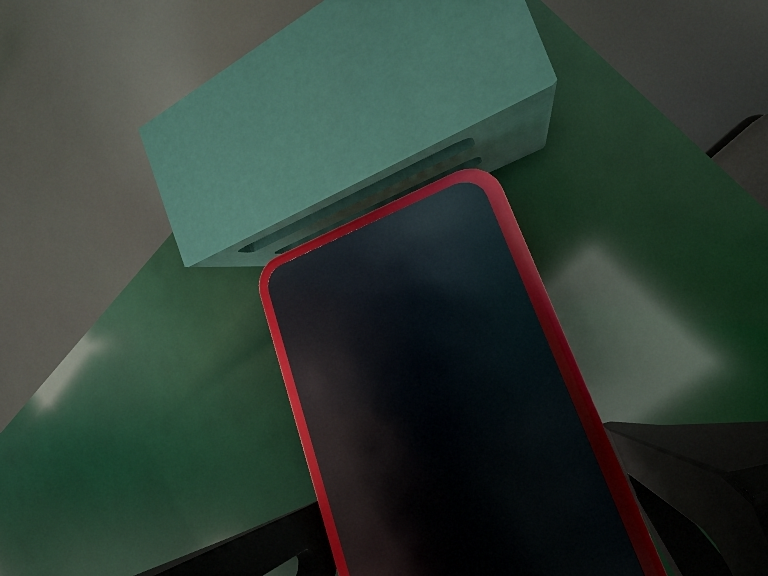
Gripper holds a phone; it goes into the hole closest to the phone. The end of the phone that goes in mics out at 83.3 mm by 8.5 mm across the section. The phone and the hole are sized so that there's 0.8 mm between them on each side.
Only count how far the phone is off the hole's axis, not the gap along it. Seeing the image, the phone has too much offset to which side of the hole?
The right
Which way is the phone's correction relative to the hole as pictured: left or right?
Left
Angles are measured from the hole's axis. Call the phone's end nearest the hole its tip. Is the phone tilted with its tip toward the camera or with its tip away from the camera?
It's tilted 7° with its tip away from the camera.
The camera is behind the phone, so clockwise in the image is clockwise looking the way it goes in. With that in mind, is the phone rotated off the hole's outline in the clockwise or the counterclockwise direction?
It's rotated off in the clockwise direction.
